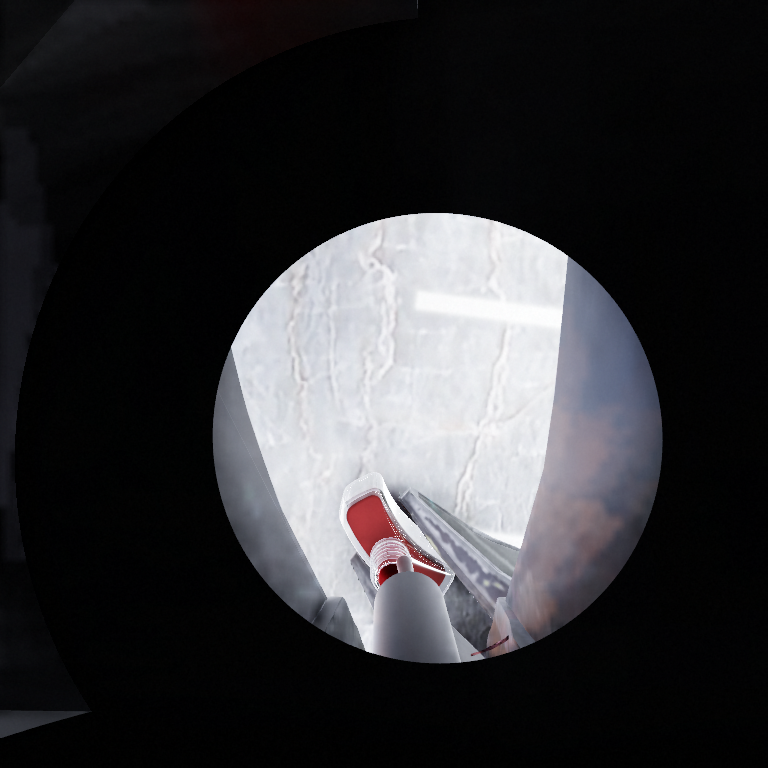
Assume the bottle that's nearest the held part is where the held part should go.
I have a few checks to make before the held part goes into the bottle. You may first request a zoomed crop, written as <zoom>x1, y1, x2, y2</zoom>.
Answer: <zoom>340, 510, 480, 650</zoom>
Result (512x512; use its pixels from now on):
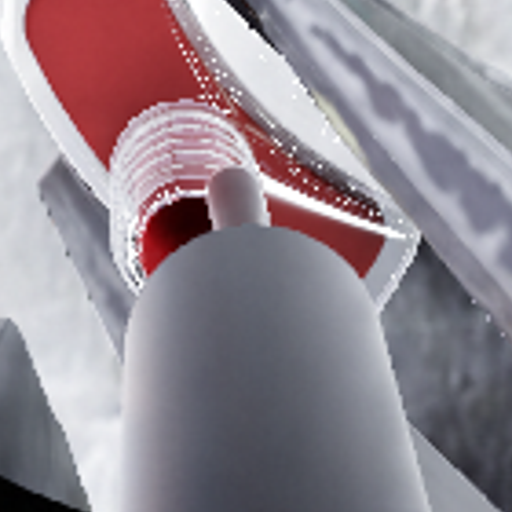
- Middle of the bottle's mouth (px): (191, 247)
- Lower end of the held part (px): (233, 185)
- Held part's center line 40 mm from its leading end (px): (266, 494)
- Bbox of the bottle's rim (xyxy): [141, 198, 241, 296]
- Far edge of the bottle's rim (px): (194, 297)
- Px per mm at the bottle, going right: 13.7
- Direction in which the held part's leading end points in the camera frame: [0.00, -0.02, 1.00]
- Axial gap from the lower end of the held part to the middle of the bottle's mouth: 1 mm
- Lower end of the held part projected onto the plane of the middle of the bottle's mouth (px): (232, 179)
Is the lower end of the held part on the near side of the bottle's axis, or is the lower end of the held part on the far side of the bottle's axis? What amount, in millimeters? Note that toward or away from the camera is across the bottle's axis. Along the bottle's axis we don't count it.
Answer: Near side, 5 mm
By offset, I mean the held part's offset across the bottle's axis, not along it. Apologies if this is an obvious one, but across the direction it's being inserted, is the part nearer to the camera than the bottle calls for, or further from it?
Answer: nearer
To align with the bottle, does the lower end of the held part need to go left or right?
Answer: Left
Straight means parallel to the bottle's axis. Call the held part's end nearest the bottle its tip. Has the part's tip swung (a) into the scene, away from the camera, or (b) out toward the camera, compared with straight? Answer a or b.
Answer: a
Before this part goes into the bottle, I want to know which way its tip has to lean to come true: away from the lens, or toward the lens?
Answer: Toward the lens
